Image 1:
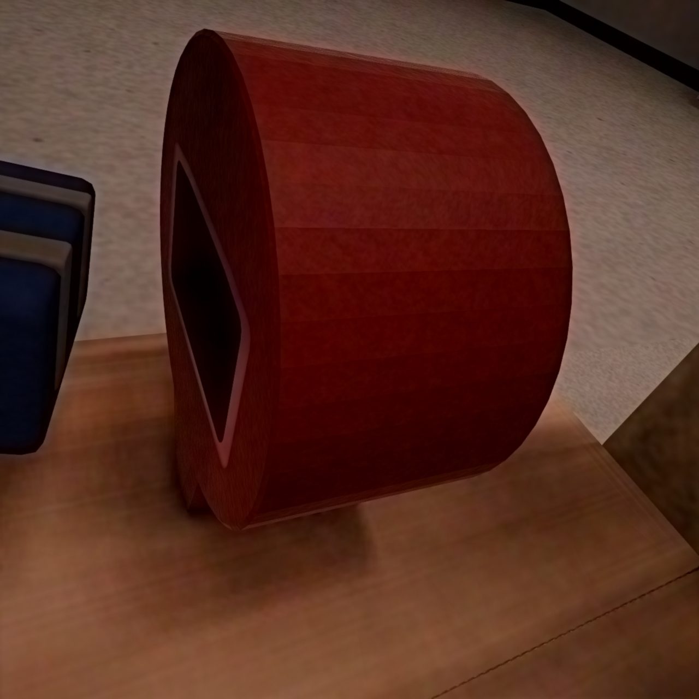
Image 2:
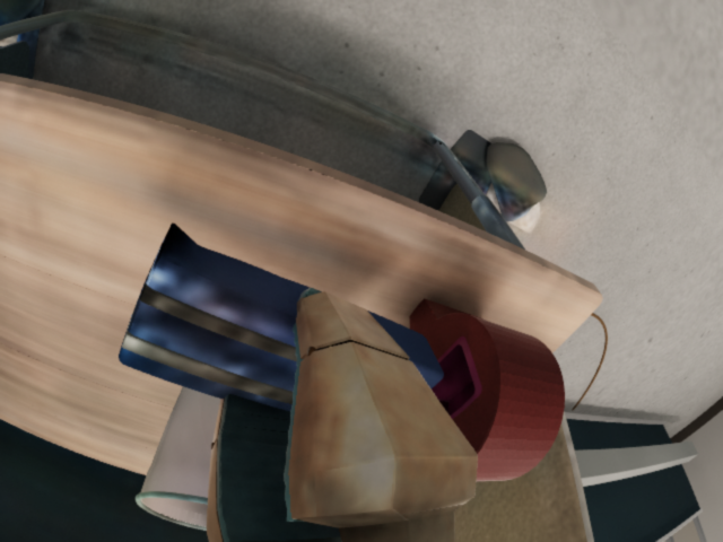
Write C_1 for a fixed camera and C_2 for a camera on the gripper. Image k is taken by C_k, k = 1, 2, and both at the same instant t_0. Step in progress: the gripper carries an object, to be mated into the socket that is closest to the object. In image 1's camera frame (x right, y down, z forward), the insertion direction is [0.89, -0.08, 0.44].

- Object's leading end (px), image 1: (75, 299)
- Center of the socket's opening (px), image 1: (198, 292)
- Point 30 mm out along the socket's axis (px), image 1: (39, 298)
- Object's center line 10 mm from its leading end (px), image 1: (17, 291)
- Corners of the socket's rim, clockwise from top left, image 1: (177, 150), (244, 320), (221, 451), (170, 275)
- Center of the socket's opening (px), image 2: (436, 395)
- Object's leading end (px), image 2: (401, 387)
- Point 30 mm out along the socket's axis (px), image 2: (392, 386)
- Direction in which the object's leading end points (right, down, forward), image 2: [0.76, 0.40, 0.51]
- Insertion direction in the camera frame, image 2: [0.89, 0.31, 0.33]
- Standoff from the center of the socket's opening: 24 mm
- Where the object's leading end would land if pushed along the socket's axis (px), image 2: (436, 394)
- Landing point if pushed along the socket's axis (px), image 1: (198, 294)

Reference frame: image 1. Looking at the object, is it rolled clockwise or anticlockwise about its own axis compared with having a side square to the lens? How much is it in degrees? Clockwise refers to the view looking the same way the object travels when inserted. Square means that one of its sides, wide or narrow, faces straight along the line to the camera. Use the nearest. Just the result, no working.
Clockwise, 31°

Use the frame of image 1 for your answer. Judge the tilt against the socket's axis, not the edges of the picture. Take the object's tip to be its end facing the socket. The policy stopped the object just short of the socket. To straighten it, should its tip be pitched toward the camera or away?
Its tip should be pitched away from the camera.

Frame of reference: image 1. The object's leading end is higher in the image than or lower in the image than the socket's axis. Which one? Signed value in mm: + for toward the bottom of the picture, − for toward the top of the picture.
0

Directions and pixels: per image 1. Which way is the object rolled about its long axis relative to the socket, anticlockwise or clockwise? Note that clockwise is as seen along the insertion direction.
Anticlockwise
